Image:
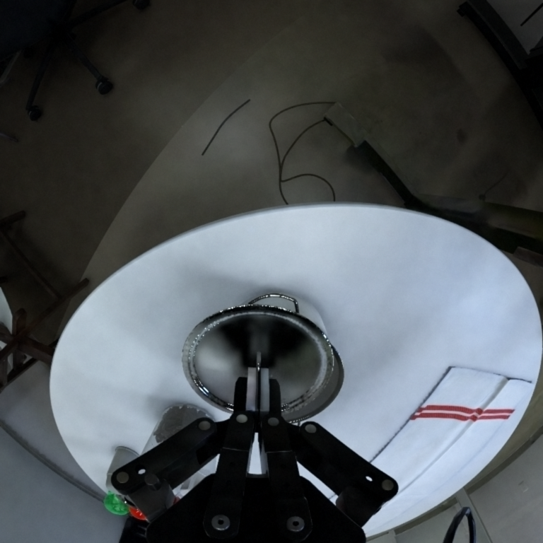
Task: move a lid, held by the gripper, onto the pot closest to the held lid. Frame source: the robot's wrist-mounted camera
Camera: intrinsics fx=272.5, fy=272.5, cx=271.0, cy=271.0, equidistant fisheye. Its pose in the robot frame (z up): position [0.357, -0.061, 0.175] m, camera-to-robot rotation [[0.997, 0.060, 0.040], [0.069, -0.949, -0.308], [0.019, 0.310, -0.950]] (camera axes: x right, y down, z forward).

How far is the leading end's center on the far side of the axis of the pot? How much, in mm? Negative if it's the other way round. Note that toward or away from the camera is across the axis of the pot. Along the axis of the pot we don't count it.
-18
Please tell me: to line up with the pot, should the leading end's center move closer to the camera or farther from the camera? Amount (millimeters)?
Farther, 18 mm
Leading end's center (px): (257, 368)
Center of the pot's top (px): (277, 383)
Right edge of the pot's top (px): (344, 380)
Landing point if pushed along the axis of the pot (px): (257, 363)
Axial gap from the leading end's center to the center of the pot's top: 5 mm
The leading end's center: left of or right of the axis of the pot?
Left
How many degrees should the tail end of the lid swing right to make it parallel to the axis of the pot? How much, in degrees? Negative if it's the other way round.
0
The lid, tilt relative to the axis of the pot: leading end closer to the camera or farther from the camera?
Closer
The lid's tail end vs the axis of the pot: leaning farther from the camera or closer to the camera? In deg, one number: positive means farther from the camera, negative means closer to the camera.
3
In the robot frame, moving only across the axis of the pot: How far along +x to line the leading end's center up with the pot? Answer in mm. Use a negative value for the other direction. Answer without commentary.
15
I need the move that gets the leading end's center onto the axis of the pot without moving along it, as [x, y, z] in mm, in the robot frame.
[15.1, -17.4, 0.0]
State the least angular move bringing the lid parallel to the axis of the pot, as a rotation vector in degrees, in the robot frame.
[-3, 0, 0]
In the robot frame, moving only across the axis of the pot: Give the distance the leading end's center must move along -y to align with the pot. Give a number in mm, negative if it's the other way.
17
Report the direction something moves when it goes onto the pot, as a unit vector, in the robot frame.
[0.00, 0.00, -1.00]
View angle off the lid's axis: 42°
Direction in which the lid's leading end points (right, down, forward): [-0.02, -0.36, 0.93]
